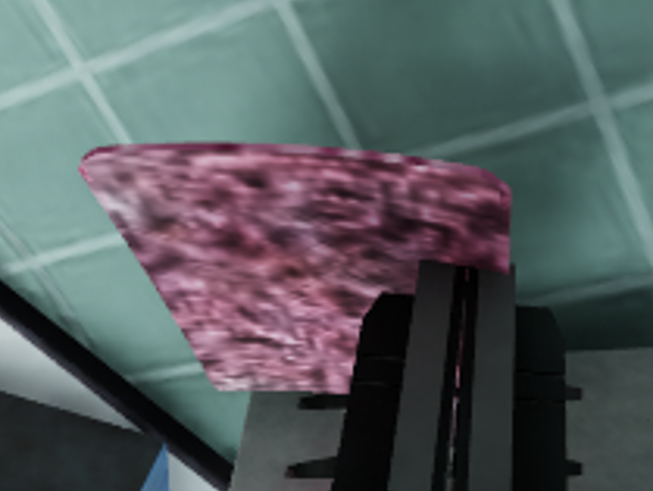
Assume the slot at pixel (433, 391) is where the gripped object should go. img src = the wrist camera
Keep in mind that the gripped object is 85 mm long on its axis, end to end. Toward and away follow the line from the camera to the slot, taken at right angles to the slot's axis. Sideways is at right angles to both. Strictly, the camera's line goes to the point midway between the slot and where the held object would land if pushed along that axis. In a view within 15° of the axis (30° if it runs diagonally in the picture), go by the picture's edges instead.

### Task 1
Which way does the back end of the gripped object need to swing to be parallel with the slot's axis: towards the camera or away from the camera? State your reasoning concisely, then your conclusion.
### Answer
If it were straight, the gripped object would be seen about 35° from end-on
It's seen about 21° from end-on
Its back end leans 35 - 21 = 14° towards the camera, so its leading end points away from the camera
So: away
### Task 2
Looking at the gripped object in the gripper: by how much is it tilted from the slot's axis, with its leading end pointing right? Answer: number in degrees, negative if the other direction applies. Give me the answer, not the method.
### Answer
-8
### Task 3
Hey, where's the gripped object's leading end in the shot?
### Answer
x=358, y=397
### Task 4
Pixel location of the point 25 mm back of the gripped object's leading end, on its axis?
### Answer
x=342, y=346
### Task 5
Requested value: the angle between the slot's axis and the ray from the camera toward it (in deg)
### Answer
33
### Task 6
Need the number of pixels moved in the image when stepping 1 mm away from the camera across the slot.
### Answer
4.5
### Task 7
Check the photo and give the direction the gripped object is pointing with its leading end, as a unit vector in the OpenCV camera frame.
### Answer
[0.12, 0.56, 0.82]
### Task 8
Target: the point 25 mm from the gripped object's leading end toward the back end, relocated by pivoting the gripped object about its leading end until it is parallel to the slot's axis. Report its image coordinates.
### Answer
x=308, y=330
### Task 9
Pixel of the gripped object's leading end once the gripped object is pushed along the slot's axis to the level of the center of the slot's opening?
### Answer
x=369, y=413
